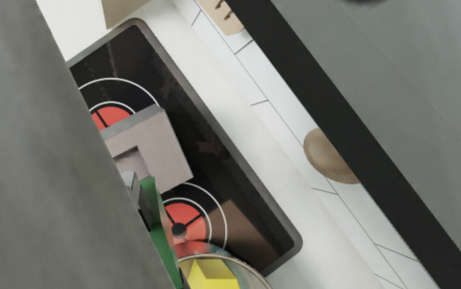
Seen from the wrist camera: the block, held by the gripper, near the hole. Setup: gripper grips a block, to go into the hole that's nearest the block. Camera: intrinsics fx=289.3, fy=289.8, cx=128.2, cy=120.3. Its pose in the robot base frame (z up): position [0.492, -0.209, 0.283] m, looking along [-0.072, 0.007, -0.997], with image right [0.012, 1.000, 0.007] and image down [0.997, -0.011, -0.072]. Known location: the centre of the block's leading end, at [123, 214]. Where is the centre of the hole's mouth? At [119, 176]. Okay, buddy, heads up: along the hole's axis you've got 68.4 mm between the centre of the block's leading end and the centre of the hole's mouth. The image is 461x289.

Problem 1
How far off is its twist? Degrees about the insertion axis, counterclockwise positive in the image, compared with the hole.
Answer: -7

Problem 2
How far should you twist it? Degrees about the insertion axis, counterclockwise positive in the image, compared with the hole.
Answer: +7

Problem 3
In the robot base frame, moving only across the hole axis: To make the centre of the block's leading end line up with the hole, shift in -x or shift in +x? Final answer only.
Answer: +x

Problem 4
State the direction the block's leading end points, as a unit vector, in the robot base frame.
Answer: [-0.26, 0.04, -0.97]

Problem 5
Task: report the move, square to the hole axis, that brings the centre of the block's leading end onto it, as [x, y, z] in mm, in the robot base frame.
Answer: [9.9, 7.8, -4.2]

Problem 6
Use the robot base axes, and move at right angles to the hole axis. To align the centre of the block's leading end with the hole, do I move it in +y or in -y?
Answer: +y

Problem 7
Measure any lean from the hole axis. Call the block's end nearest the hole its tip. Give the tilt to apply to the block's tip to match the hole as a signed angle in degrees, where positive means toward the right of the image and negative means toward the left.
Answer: -11°

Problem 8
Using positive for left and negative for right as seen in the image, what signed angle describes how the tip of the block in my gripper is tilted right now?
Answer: -11°

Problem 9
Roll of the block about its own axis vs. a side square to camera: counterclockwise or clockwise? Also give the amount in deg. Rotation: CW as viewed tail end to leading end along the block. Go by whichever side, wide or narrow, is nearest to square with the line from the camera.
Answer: Counterclockwise, 23 degrees

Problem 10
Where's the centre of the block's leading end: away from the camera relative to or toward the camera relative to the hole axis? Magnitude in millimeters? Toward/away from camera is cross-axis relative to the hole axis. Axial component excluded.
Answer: Toward, 12.5 mm

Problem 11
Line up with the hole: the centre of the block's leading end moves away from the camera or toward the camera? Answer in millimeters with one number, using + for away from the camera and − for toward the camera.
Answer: 12.5

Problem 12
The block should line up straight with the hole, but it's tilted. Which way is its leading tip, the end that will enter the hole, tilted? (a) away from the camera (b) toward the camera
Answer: a

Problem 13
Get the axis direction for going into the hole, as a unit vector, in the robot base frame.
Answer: [-0.27, -0.16, -0.95]
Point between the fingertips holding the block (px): [144, 238]
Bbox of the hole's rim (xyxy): [83, 145, 154, 206]
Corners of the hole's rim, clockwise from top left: [83, 172], [137, 145], [154, 180], [102, 206]
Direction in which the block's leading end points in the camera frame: [0.03, -0.19, 0.98]
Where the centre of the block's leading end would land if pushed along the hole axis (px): [108, 162]
